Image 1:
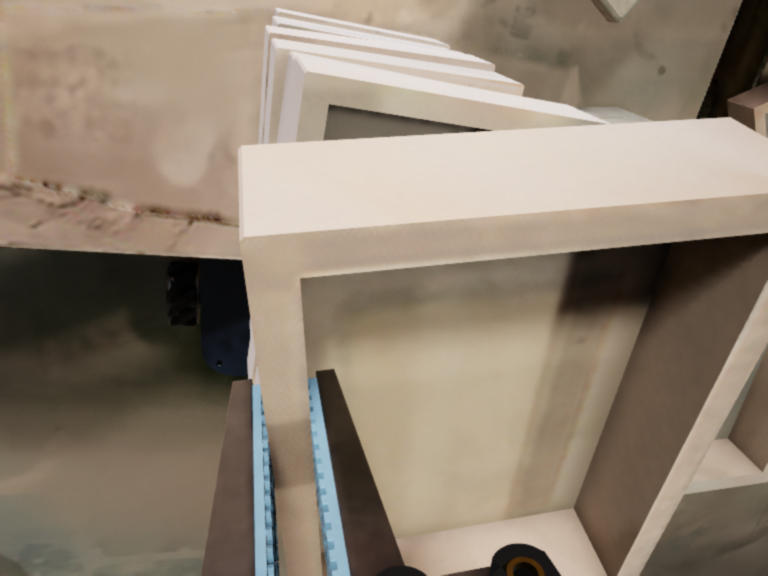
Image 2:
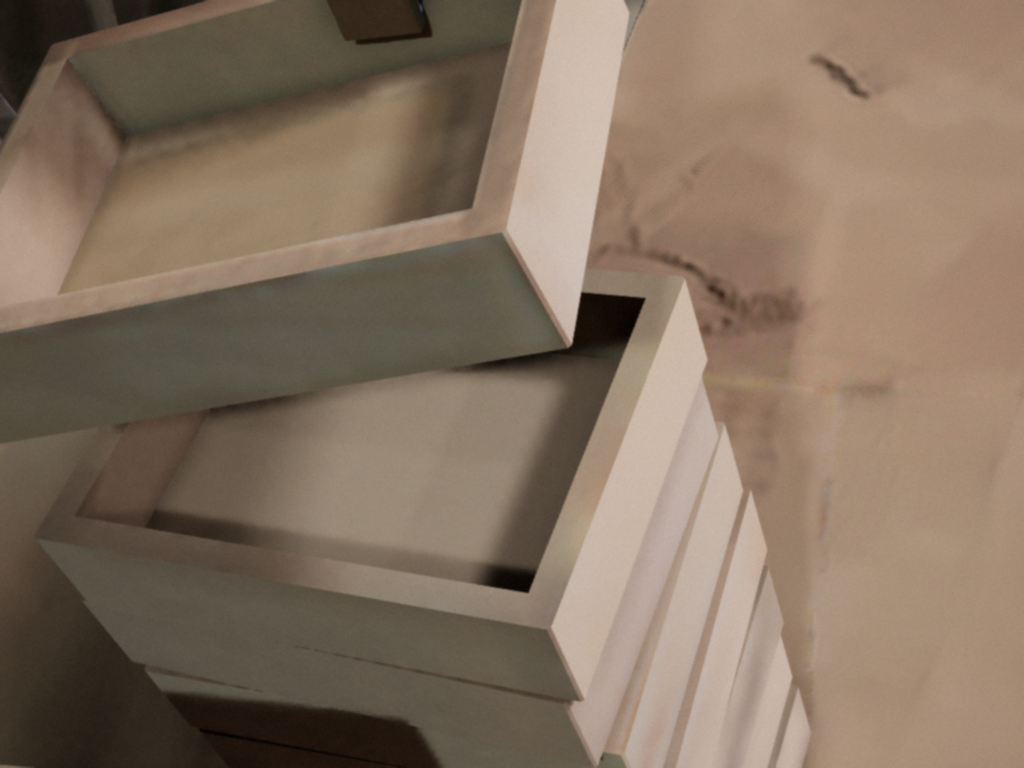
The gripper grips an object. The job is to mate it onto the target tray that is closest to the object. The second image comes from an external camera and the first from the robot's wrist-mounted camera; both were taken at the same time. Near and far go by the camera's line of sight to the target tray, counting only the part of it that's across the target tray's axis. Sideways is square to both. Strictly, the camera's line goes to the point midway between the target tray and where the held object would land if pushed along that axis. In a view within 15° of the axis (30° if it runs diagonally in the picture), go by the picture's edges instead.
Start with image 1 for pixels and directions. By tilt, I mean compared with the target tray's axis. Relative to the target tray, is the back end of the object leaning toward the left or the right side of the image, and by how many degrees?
Toward the left side, 5 degrees
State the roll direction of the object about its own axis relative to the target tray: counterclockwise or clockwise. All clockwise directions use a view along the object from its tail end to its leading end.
Counterclockwise
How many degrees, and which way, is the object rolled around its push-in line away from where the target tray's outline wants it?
12° counterclockwise.
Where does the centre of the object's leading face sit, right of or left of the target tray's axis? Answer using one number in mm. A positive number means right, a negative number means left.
-1
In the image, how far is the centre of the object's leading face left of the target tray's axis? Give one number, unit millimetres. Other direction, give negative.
1
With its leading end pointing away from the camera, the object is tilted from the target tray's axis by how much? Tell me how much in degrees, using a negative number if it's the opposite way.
-7
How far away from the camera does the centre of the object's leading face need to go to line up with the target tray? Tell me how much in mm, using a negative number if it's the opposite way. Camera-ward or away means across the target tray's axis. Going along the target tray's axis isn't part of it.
12
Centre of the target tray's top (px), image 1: (421, 299)
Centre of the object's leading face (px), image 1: (465, 381)
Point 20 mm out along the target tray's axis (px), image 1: (434, 322)
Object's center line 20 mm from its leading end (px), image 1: (484, 427)
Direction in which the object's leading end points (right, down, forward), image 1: [-0.20, -0.59, 0.78]
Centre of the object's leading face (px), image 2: (312, 227)
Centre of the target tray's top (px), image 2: (358, 407)
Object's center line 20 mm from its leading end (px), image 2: (277, 177)
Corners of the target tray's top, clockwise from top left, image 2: (212, 237), (687, 275), (550, 631), (31, 538)
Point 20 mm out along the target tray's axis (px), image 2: (337, 366)
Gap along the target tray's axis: 73 mm
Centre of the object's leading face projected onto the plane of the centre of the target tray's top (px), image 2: (393, 391)
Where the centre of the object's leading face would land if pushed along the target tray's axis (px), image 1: (409, 280)
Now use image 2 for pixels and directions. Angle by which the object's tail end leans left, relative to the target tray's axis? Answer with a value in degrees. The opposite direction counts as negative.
6
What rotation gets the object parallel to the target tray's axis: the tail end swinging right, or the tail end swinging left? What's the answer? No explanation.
Right
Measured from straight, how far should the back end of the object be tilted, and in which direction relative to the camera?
5°, toward the camera
